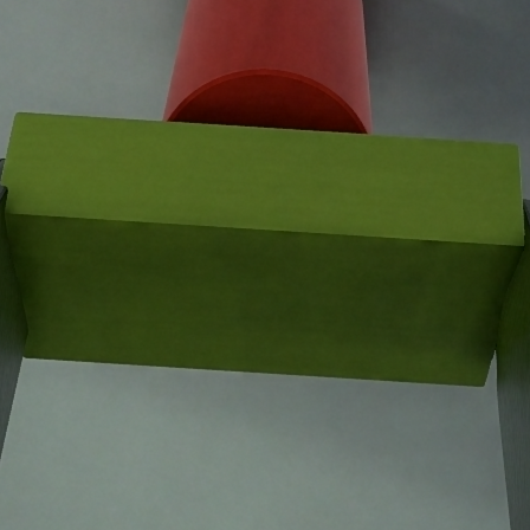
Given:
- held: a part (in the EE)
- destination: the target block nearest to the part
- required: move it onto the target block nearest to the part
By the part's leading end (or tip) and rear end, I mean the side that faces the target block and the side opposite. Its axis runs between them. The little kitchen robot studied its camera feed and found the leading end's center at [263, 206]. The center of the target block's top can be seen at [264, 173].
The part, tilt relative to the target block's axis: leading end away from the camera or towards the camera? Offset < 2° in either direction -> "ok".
towards

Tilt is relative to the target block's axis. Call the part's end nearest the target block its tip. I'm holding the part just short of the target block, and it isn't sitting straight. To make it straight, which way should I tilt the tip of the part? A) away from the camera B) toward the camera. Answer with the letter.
A

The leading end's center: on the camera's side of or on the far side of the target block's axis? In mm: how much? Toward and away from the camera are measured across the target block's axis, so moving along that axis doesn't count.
0.2 mm to the far side

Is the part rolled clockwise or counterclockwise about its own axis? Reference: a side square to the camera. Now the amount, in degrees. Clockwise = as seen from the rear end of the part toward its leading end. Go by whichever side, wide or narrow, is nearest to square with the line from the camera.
1° counterclockwise
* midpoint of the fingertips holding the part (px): [264, 179]
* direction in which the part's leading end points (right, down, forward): [0.05, -0.81, 0.59]
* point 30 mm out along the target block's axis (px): [254, 319]
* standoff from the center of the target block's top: 7.3 mm
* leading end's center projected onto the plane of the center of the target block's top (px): [265, 175]
